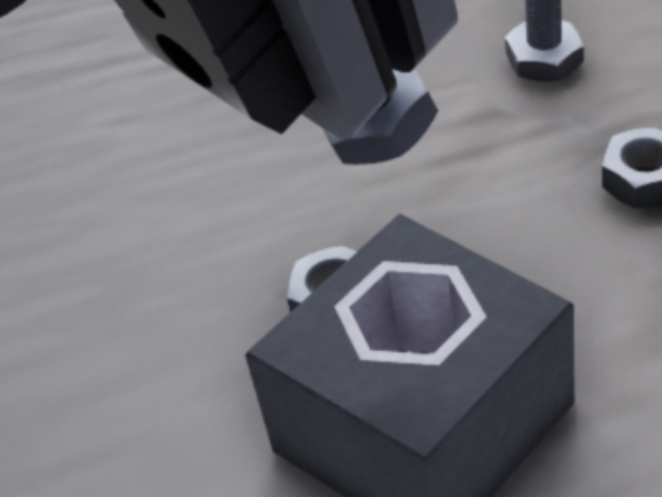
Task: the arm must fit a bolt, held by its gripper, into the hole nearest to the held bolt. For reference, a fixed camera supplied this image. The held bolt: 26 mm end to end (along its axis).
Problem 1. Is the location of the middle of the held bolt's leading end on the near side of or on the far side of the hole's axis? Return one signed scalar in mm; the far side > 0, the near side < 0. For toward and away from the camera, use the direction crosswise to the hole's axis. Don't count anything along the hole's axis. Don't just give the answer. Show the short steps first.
Leading end at [382, 122], hole at [410, 311]
Gap along the axis ≈ 30.2 mm
Pushed straight in, it lands at [409, 309]
Its miss has a component of 2.2 px to the far side
Scale that way ≈ 5.98 px/mm
Offset = 2.2 / 5.98 = 0.4 mm
Answer: +0.4
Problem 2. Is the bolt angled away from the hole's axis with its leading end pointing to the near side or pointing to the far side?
far side
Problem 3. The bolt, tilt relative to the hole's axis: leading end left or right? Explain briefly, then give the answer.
Leading end at [382, 122]
10 mm back along its center line: [345, 57]
If it were straight, that would be at [371, 47]
The difference has a component of 27.9 px left
At about 9.84 px/mm, that's 27.9 / 9.84 = 2.8 mm
Its upper end leans asin(2.8 / 10) = 16° that way, so its leading end points right
Answer: right
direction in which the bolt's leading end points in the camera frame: [0.28, 0.54, 0.80]
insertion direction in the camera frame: [0.01, 0.64, 0.77]
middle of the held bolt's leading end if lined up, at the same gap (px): [383, 125]
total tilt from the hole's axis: 17°
